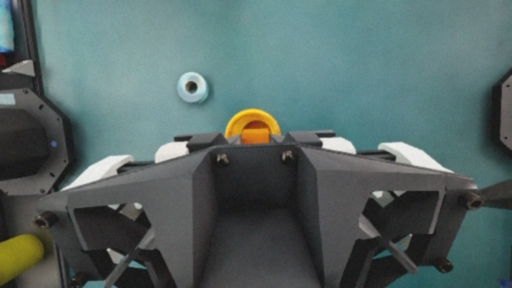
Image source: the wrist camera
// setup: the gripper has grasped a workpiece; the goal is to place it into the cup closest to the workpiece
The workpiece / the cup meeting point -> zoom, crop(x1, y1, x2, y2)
crop(200, 100, 300, 200)
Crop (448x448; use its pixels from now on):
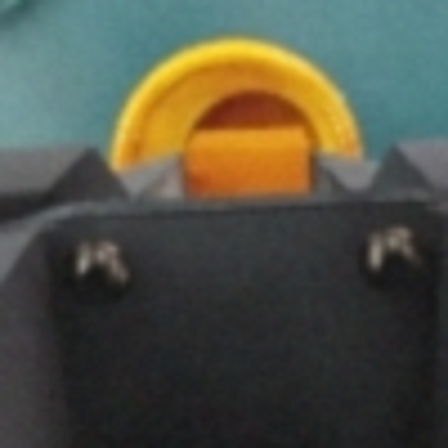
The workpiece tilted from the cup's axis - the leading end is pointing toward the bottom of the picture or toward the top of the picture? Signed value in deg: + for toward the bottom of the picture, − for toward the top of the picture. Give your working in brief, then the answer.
Leading end at (250, 182)
10 mm back along its center line: (250, 191)
If it were straight, that would be at (247, 185)
The difference has a component of 6.6 px toward the bottom of the picture
At about 4.59 px/mm, that's 6.6 / 4.59 = 1.4 mm
Its tail end leans asin(1.4 / 10) = 8° that way, so its leading end points toward the top of the picture
Final answer: -8
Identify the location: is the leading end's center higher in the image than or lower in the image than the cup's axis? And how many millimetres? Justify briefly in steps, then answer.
Leading end at (250, 182), cup at (234, 169)
Gap along the axis ≈ 3.6 mm
Pushed straight in, it lands at (252, 182)
Its miss has a component of 12.0 px toward the bottom of the picture
Scale that way ≈ 4.25 px/mm
Offset = 12.0 / 4.25 = 2.8 mm
Final answer: Lower, 2.8 mm
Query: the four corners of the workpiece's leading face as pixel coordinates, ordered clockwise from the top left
(194, 131), (302, 127), (305, 232), (200, 236)
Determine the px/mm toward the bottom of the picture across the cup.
4.2
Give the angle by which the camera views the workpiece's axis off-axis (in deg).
11°
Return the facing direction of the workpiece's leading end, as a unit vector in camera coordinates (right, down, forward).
[0.02, -0.21, 0.98]
